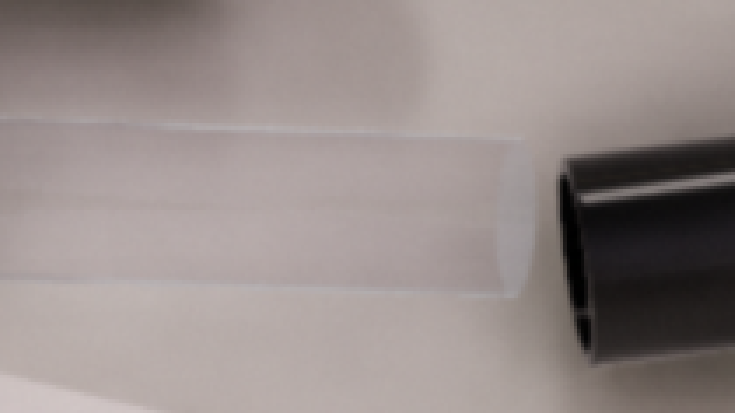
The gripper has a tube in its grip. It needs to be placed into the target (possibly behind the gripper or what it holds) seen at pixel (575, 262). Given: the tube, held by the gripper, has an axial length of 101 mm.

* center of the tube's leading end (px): [516, 216]
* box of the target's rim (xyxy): [560, 172, 591, 353]
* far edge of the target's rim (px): [566, 263]
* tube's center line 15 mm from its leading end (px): [286, 208]
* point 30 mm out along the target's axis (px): [111, 324]
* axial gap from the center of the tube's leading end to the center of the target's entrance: 3.6 mm
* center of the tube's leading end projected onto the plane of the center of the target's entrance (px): [571, 209]

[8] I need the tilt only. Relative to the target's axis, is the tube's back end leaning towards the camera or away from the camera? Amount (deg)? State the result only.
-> 9° towards

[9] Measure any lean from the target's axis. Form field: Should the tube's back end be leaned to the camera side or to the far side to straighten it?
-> The back end should be leaned 9° to the far side.

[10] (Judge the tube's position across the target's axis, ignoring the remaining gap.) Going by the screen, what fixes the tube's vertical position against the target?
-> Bring it lower

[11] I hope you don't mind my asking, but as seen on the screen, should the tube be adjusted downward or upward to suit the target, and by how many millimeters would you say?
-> Downward, 3.4 mm

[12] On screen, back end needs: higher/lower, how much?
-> Lower, 9°

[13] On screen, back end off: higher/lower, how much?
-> Higher, 9°
